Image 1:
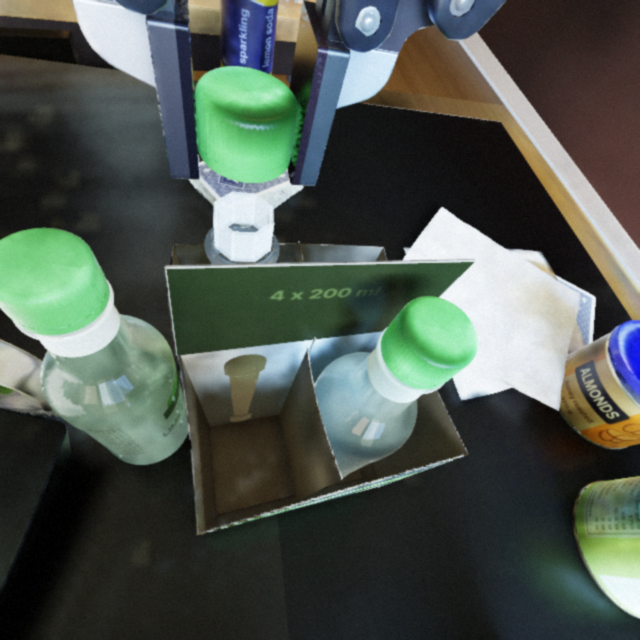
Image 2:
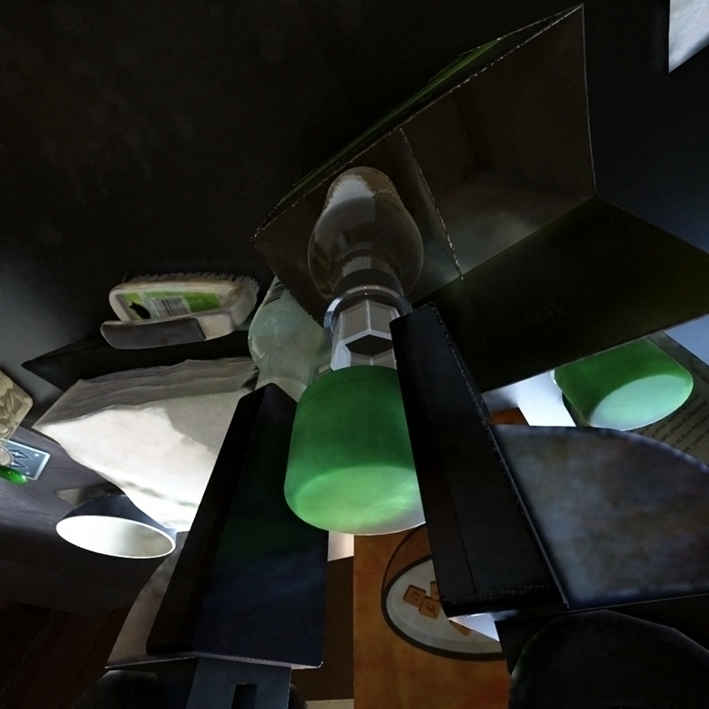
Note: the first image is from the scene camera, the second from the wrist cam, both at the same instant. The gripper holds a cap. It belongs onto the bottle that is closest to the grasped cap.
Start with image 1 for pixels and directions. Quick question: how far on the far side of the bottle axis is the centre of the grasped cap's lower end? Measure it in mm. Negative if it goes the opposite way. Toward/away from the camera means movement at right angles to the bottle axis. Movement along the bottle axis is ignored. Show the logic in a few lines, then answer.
Image 1: leading end at (245, 152), bottle at (244, 212)
Image 2: leading end at (364, 414), bottle at (371, 363)
Let g be the gap along the axis, d the offset away from image 1's camera, and s the offset to the right in image 1
s ≈ -0.6 mm
In image 1 it looks 16.7 mm out along the axis: 0.72 g + 0.69 d = 16.7
In image 2 it looks 9.6 mm out along the axis: 0.65 g - 0.71 d - 0.27 s = 9.6
Solving: g = 19.1 mm, d = 4.2 mm
Final answer: 4.2
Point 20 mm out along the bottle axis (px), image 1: (247, 159)
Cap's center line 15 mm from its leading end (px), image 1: (248, 99)
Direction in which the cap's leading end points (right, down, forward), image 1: [-0.22, 0.49, 0.84]
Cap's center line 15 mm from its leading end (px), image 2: (368, 492)
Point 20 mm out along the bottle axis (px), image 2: (376, 429)
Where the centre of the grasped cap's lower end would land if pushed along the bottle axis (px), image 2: (362, 352)
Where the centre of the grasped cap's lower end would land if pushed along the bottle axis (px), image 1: (243, 203)
